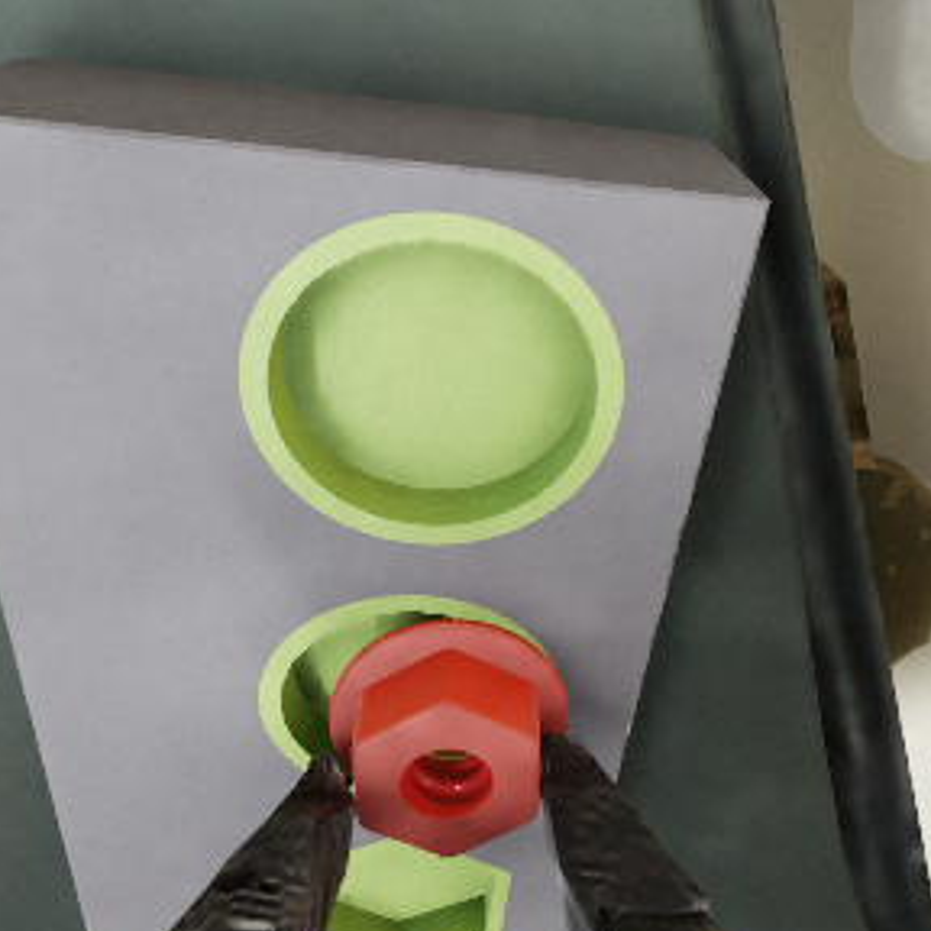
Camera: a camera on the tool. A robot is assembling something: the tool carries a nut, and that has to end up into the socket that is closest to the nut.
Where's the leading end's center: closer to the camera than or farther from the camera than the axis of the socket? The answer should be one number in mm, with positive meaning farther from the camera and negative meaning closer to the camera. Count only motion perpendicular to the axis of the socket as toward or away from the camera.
-2
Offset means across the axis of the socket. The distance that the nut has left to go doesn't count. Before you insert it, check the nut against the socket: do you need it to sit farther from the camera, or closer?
Farther
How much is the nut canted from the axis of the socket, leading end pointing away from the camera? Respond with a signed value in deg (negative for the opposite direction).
8
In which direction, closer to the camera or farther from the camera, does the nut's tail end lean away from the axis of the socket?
Closer
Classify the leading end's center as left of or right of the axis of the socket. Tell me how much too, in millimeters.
Right, 6 mm
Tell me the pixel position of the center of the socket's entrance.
[412, 706]
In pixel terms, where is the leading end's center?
[450, 712]
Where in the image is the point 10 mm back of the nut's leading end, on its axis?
[448, 767]
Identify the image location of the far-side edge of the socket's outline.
[409, 788]
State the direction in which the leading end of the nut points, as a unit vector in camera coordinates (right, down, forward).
[-0.07, -0.37, 0.93]
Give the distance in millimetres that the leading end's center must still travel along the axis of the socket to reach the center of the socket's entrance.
2 mm
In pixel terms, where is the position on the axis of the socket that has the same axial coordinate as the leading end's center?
[411, 719]
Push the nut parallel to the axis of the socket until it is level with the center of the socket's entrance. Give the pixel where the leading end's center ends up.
[451, 700]
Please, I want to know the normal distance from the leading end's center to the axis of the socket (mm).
6 mm
